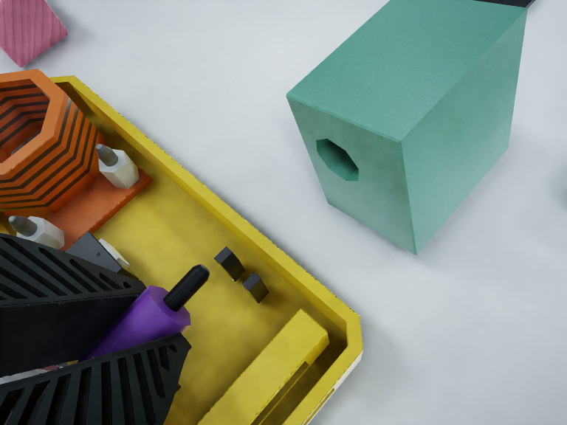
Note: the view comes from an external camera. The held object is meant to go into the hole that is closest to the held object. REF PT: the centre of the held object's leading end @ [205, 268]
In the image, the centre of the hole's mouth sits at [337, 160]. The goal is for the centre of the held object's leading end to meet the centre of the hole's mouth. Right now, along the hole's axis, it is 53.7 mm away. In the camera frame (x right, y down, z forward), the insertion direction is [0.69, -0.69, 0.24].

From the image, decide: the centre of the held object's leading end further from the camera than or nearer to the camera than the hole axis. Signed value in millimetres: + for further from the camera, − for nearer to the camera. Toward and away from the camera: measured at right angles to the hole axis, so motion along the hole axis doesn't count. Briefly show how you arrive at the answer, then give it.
Leading end at [205, 268], hole at [337, 160]
Gap along the axis ≈ 53.7 mm
Pushed straight in, it lands at [324, 151]
Its miss has a component of 2.3 px further from the camera
Scale that way ≈ 1.25 px/mm
Offset = 2.3 / 1.25 = 1.8 mm
=> 1.8
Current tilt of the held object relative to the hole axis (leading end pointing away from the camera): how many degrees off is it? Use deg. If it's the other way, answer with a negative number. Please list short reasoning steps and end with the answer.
If it were straight, the held object would be seen about 89° from end-on
It's seen about 103° from end-on
Its back end leans 103 - 89 = 14° further from the camera, so its leading end points nearer to the camera
=> -14
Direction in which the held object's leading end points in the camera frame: [0.69, -0.73, -0.01]
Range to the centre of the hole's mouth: 13.7 cm
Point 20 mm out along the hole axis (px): [295, 202]
